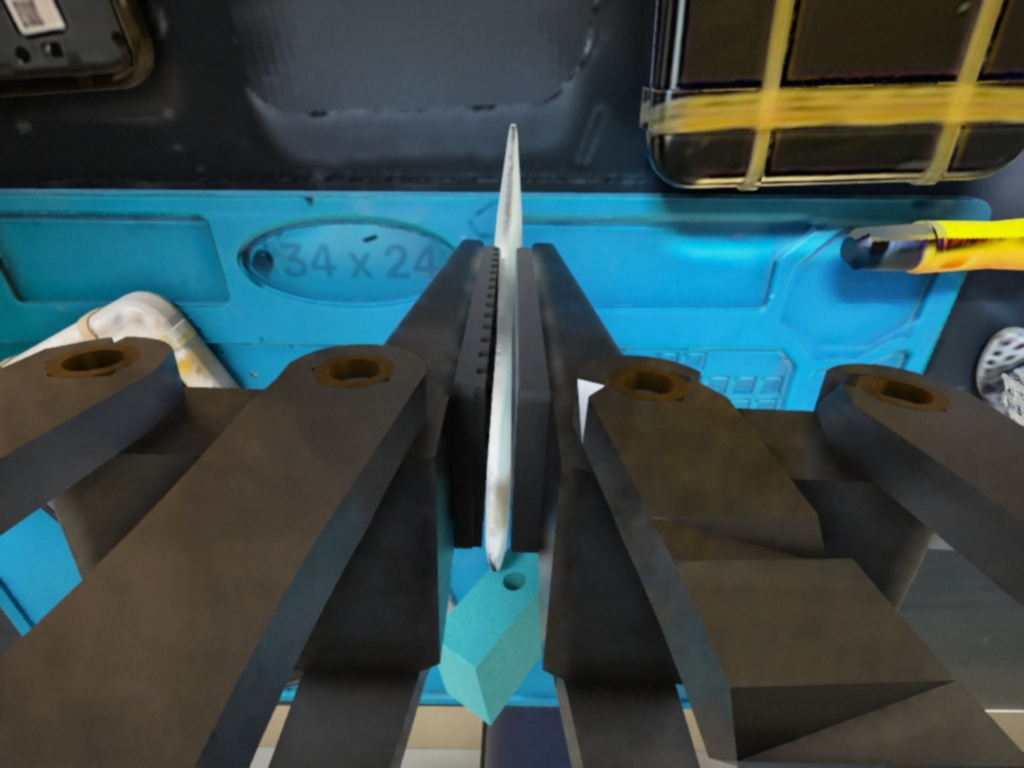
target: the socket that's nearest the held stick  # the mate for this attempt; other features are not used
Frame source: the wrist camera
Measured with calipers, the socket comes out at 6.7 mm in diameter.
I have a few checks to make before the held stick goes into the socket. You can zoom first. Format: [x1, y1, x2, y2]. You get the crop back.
[450, 510, 550, 610]
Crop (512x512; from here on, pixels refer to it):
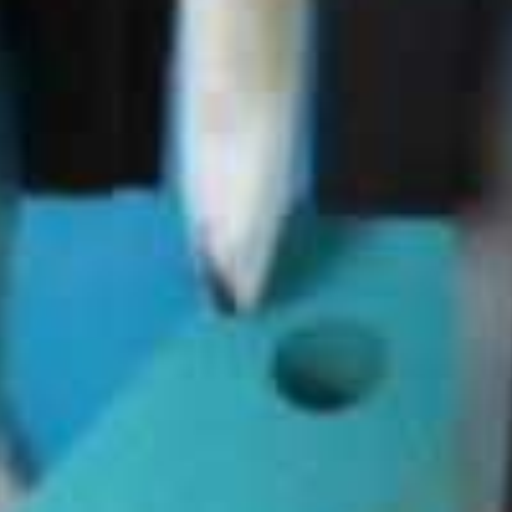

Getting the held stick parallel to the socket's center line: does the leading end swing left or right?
right

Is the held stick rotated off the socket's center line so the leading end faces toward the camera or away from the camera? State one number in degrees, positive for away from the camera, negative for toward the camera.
+4

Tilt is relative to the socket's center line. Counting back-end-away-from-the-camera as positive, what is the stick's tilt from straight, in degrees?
-4 degrees

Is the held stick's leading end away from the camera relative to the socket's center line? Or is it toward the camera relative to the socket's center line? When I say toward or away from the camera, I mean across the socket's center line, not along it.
away

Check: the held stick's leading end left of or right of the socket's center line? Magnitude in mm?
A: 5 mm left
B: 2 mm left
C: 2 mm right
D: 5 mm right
A

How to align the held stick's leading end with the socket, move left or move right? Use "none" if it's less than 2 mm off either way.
right
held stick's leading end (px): (229, 304)
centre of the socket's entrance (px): (328, 363)
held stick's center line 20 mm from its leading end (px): (240, 66)
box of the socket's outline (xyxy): [270, 316, 386, 413]
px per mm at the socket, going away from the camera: 14.3
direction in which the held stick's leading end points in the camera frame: [-0.04, 0.82, 0.57]
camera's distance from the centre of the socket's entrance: 17.4 cm
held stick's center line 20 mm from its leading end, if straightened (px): (178, 55)
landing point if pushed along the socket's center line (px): (237, 341)
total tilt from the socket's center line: 10°
